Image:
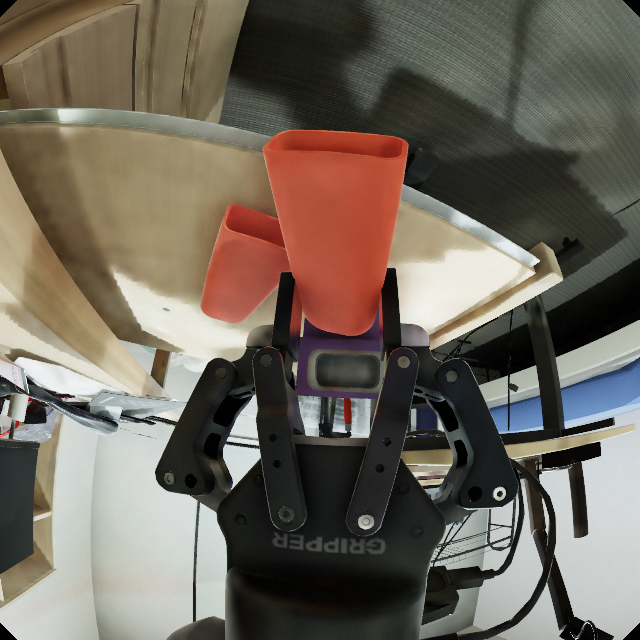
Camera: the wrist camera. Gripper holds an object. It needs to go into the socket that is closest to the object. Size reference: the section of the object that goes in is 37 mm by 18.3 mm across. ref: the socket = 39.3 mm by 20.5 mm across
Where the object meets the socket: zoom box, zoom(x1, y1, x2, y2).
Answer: zoom(140, 30, 510, 400)
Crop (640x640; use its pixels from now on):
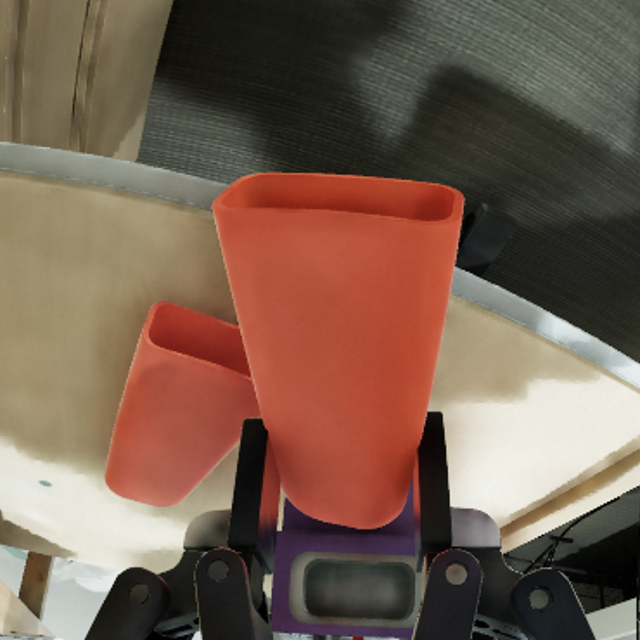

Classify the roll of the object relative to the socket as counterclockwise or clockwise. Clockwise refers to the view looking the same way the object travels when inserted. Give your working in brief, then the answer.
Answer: Across its leading end, its midline runs from (316, 501) to (375, 513)
Matched to the socket, that would run from (315, 506) to (376, 508)
So it's rolled about 12° clockwise
So: Clockwise

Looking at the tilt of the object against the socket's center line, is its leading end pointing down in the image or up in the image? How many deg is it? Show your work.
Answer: Leading end at (345, 507)
50 mm back along its center line: (343, 395)
If it were straight, that would be at (349, 464)
The difference has a component of 74.8 px up in the image
At about 3.95 px/mm, that's 74.8 / 3.95 = 18.9 mm
Its rear end leans asin(18.9 / 50) = 22° that way, so its leading end points down in the image
So: 22° down

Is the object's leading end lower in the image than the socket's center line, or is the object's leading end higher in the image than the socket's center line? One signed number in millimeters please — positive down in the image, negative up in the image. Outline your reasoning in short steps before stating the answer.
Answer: Leading end at (345, 507), socket at (359, 589)
Gap along the axis ≈ 17.7 mm
Pushed straight in, it lands at (345, 517)
Its miss has a component of 72.7 px up in the image
Scale that way ≈ 2.83 px/mm
Offset = 72.7 / 2.83 = 25.7 mm
So: -25.7

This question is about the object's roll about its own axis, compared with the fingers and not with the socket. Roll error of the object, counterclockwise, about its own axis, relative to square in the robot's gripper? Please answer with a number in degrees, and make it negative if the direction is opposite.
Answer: -12

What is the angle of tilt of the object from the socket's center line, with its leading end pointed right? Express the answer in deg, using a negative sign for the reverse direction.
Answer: 1

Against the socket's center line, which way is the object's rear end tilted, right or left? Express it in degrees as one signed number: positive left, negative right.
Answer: 1

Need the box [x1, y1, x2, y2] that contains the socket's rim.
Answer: [301, 558, 415, 620]

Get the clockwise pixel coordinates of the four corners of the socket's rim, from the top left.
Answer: (304, 558), (415, 562), (413, 620), (301, 616)

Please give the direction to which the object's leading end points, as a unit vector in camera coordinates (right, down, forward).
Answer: [0.06, 0.56, 0.82]

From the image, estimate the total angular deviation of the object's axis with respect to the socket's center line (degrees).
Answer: 22
